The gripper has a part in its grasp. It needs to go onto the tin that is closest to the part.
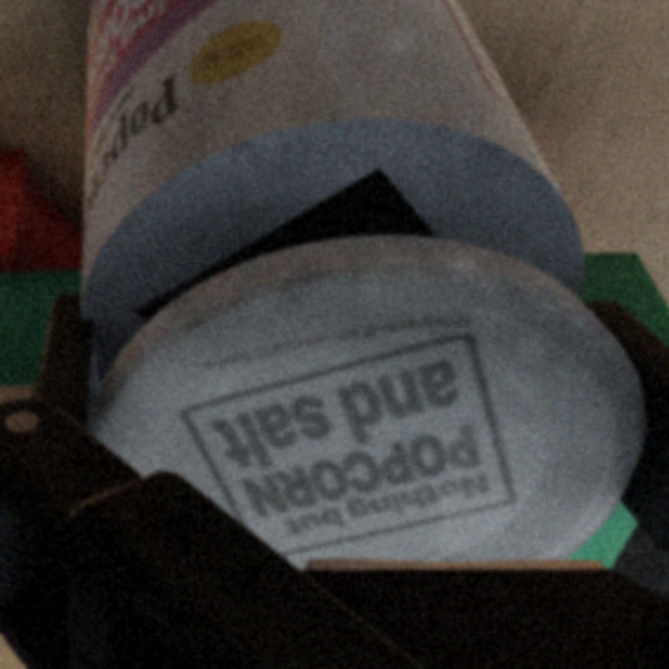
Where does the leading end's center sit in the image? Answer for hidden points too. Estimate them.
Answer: [350, 443]

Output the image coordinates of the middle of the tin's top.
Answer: [328, 322]

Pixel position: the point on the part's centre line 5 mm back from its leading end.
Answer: [356, 469]

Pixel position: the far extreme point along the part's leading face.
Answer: [385, 591]

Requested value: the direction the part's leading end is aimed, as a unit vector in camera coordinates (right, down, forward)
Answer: [0.00, -0.60, 0.80]

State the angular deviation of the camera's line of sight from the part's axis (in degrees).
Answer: 49

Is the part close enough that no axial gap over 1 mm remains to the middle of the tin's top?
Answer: No

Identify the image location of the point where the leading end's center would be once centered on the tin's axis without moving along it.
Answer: [344, 389]

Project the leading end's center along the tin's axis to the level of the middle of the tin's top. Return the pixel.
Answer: [335, 376]

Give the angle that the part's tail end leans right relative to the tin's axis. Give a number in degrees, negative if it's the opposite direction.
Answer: 0

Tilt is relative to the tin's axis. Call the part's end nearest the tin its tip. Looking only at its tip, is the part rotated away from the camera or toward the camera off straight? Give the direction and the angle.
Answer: Away from the camera, 6°

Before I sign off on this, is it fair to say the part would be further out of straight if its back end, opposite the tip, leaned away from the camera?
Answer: No

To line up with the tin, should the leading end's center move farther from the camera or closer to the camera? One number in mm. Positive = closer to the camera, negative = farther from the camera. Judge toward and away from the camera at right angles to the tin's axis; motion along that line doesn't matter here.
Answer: +13

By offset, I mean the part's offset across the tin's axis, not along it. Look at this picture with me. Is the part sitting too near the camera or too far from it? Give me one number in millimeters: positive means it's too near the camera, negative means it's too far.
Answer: -13 mm

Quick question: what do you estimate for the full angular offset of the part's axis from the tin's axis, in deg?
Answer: 6
